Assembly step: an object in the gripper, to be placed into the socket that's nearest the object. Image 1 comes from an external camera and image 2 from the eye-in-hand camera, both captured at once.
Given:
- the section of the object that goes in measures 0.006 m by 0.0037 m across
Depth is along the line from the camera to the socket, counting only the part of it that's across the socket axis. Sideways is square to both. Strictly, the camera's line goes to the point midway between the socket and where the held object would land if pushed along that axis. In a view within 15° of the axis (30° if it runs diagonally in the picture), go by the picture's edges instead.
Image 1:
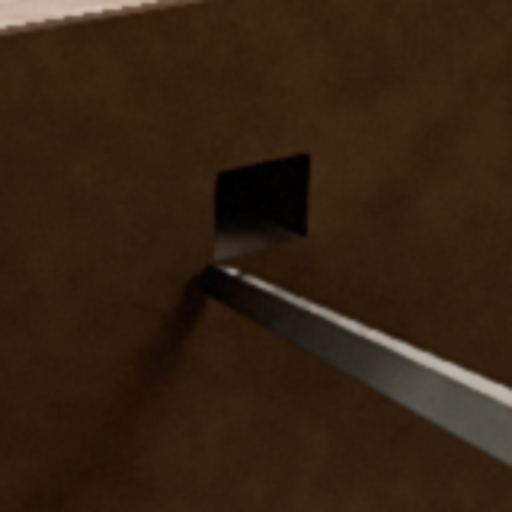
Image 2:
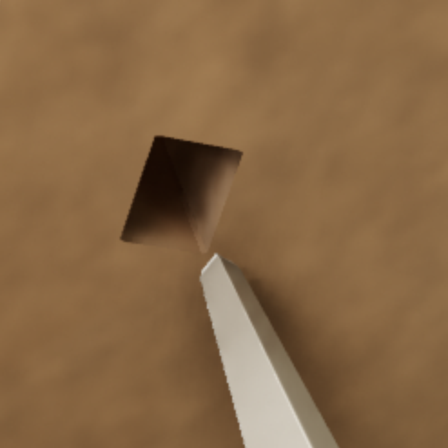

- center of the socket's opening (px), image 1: (262, 205)
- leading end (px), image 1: (211, 277)
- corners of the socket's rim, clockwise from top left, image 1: (216, 172), (310, 151), (306, 237), (213, 260)
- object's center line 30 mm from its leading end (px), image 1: (462, 401)
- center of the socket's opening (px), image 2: (181, 196)
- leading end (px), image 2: (217, 267)
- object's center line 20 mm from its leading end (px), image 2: (279, 419)
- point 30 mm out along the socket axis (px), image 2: (274, 440)
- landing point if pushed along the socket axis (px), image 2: (216, 263)
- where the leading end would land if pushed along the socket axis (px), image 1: (206, 274)
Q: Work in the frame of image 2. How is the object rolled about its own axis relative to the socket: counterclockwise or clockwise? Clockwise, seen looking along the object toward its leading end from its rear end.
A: clockwise
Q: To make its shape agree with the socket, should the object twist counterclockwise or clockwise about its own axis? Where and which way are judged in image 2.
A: counterclockwise
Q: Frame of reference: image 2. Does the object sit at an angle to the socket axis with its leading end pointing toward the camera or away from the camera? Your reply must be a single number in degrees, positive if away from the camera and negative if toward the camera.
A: 0.6
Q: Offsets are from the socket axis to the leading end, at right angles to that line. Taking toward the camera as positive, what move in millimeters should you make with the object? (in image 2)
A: 7.7 mm
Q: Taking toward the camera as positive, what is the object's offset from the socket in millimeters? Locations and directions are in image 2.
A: -7.7 mm
